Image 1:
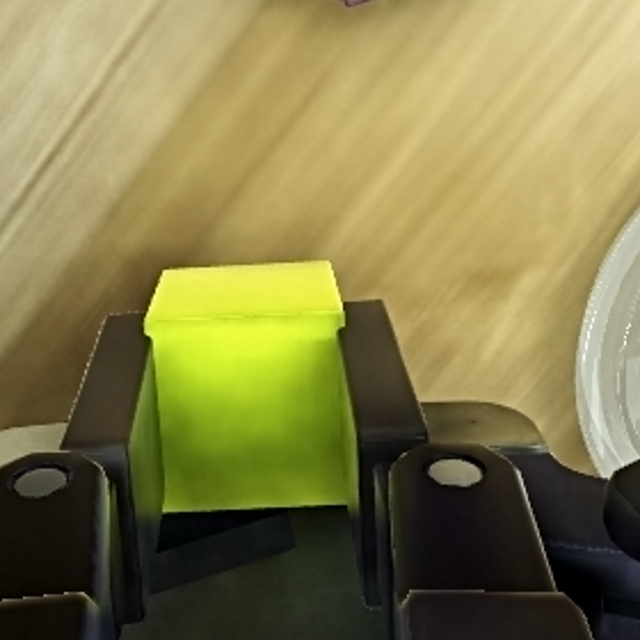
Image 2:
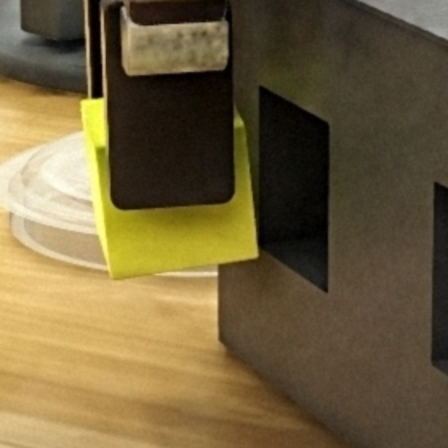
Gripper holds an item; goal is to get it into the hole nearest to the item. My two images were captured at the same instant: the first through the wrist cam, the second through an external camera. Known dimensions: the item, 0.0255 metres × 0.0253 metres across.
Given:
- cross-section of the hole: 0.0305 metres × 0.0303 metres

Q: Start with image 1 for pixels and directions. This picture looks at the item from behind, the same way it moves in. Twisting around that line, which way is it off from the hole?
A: Clockwise.
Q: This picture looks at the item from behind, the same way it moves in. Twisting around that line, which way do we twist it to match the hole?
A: Counterclockwise.
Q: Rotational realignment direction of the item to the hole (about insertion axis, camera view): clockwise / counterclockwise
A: counterclockwise
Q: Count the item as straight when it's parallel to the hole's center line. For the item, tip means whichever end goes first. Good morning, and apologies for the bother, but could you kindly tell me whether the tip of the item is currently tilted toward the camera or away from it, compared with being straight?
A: Toward
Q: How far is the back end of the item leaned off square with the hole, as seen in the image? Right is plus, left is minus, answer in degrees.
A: 15°
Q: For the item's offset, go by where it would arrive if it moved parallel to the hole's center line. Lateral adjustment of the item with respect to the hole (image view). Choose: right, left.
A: Left
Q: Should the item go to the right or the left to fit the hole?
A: It should go to the left.
